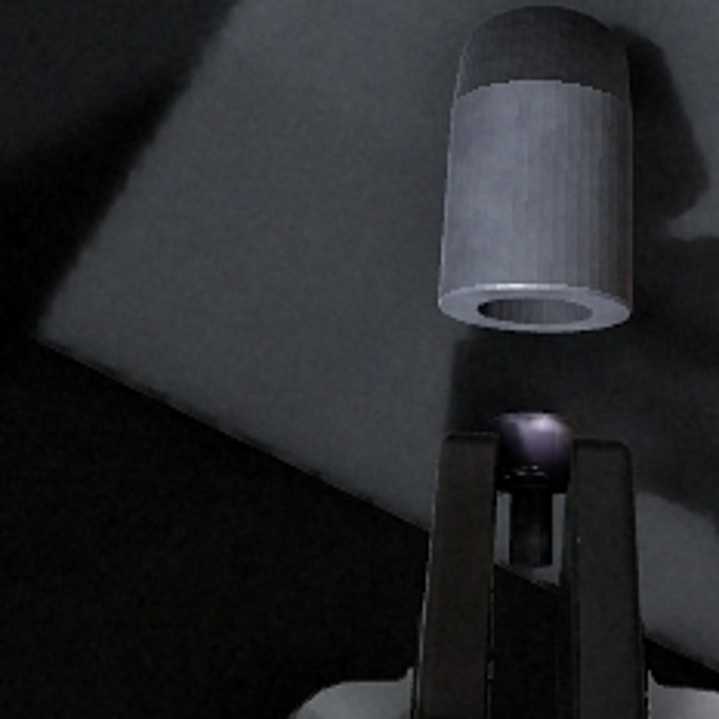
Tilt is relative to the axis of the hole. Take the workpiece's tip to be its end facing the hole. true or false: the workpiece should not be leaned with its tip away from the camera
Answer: true
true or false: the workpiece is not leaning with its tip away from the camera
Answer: false
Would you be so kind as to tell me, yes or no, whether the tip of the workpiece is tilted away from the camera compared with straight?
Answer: Yes
